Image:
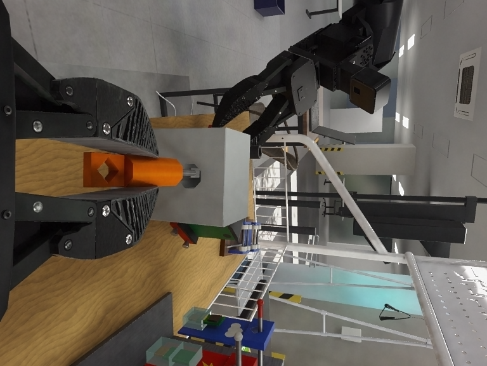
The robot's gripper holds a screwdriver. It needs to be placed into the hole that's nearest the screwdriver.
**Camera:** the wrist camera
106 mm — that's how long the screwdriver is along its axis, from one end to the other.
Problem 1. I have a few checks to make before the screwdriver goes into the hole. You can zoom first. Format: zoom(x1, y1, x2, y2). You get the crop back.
zoom(120, 110, 240, 230)
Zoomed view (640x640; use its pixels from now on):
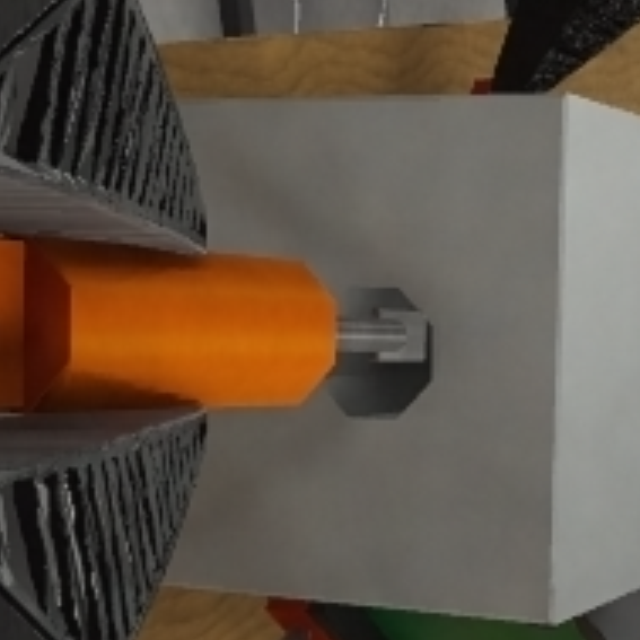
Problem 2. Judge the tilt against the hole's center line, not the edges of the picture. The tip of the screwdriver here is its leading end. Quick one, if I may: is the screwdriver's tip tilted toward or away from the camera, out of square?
Toward
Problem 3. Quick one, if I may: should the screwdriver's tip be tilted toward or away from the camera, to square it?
Away
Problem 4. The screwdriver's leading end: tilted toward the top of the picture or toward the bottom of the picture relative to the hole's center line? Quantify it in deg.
Down, 1.7°
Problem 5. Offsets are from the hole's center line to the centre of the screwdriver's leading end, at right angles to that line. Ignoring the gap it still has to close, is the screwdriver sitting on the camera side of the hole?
Yes
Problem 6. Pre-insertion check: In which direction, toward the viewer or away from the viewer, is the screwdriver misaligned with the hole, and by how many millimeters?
Toward the viewer, 12 mm
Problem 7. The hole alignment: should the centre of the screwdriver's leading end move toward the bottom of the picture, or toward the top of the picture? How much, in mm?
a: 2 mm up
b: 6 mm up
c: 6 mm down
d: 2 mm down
d
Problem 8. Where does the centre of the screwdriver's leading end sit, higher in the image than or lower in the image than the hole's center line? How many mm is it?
Higher, 2 mm
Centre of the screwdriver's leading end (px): (422, 336)
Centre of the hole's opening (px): (372, 352)
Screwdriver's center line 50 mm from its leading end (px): (209, 330)
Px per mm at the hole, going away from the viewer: 5.6
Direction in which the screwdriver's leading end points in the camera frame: [0.41, -0.01, 0.91]
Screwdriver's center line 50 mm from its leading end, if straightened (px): (232, 341)
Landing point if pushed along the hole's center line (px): (438, 336)
